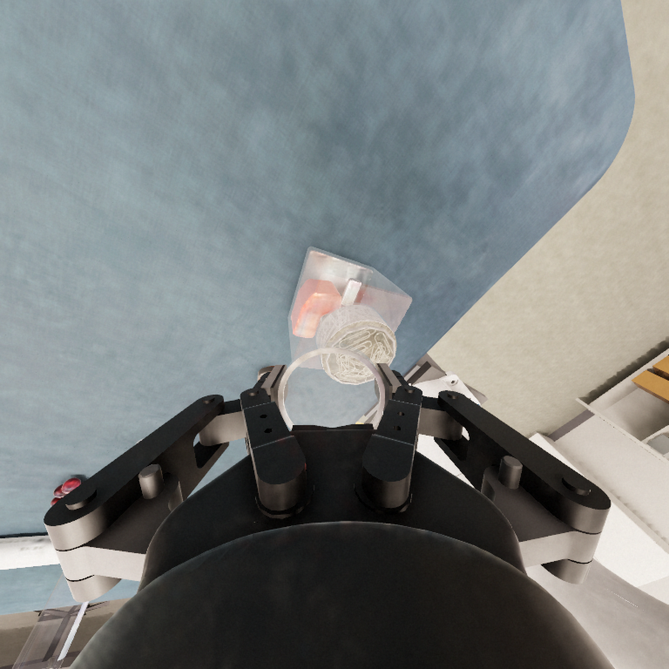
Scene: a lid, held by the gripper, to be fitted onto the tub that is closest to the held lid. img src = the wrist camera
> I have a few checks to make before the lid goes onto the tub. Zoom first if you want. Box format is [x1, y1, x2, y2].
[120, 250, 380, 510]
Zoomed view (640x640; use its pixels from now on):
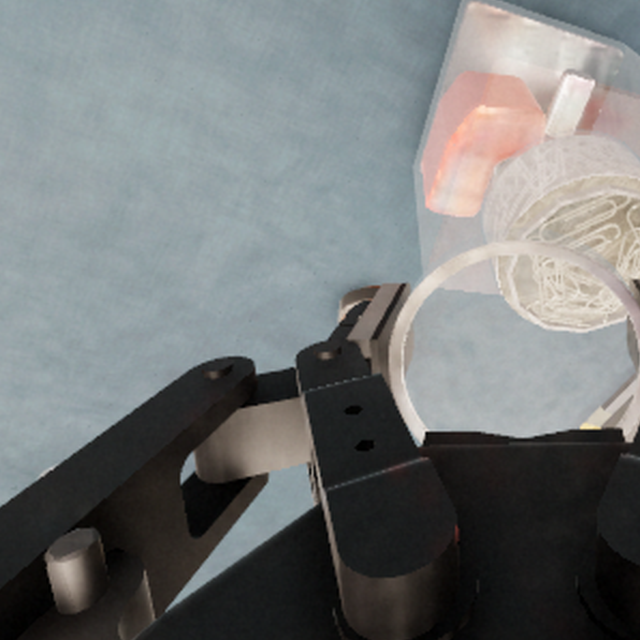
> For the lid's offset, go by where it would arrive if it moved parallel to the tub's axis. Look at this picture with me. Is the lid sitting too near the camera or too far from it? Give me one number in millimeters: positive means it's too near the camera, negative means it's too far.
+10.1 mm
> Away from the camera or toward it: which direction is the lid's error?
Toward the camera.
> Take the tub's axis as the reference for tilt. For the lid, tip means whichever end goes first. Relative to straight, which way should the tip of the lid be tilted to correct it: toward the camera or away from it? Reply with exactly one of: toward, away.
toward
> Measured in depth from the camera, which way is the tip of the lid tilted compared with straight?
Away from the camera
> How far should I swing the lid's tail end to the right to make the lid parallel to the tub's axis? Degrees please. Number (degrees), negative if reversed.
+4
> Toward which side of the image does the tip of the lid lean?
Right
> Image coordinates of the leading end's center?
(521, 345)
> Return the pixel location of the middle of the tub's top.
(595, 267)
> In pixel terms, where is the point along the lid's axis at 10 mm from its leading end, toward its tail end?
(521, 365)
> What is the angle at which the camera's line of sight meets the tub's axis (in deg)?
44°
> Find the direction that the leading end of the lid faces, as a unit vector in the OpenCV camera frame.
[-0.02, -0.22, 0.98]
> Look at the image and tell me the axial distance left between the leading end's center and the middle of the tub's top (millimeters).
26.8 mm
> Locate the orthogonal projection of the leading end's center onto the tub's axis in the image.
(628, 330)
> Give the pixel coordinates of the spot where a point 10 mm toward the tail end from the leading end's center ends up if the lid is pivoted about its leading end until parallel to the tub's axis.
(530, 376)
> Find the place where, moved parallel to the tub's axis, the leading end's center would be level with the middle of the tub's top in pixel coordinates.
(502, 277)
